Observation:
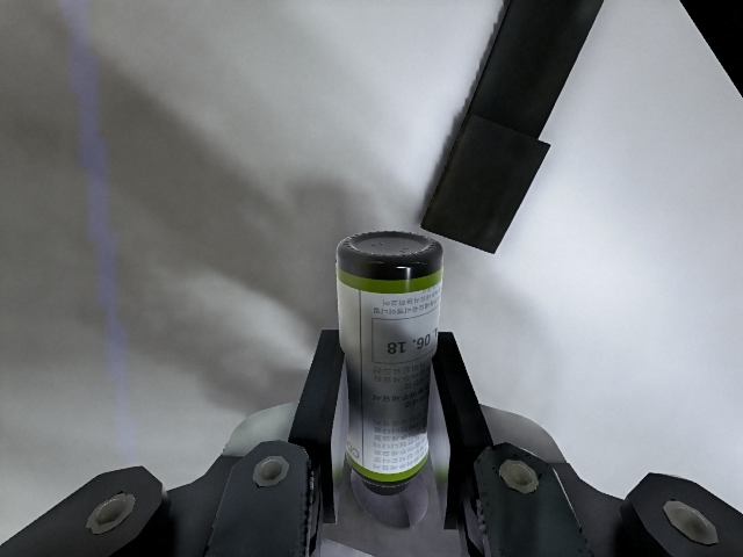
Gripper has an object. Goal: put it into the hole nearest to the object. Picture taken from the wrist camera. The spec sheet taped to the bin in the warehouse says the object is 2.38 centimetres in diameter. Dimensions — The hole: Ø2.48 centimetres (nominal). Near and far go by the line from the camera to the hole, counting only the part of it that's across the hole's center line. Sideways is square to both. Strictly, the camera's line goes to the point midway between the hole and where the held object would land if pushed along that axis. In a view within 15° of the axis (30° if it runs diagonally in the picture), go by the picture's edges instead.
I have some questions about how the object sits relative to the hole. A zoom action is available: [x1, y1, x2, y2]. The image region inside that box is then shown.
[230, 127, 660, 557]
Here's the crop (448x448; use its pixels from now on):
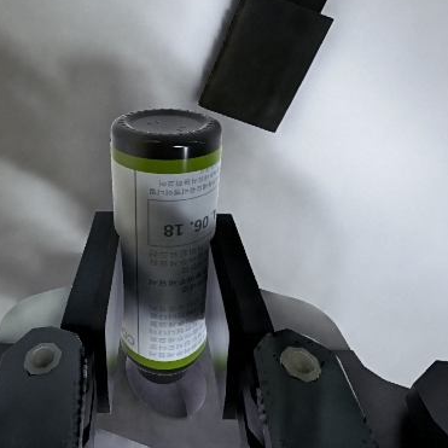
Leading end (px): (162, 357)
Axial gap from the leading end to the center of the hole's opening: 5.3 mm
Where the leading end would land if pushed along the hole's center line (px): (156, 369)
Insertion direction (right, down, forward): [-0.32, 0.87, 0.37]

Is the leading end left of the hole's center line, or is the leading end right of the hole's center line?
Left

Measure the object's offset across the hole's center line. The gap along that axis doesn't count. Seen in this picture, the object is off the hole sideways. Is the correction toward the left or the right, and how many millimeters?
Toward the right, 2.9 mm

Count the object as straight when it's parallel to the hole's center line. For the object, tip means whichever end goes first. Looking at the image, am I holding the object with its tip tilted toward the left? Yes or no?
No

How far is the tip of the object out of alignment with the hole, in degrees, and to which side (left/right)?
17 degrees, right
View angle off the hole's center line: 41 degrees
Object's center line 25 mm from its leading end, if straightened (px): (194, 293)
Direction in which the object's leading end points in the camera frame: [0.00, 0.93, 0.38]
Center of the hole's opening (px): (166, 372)
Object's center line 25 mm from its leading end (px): (163, 288)
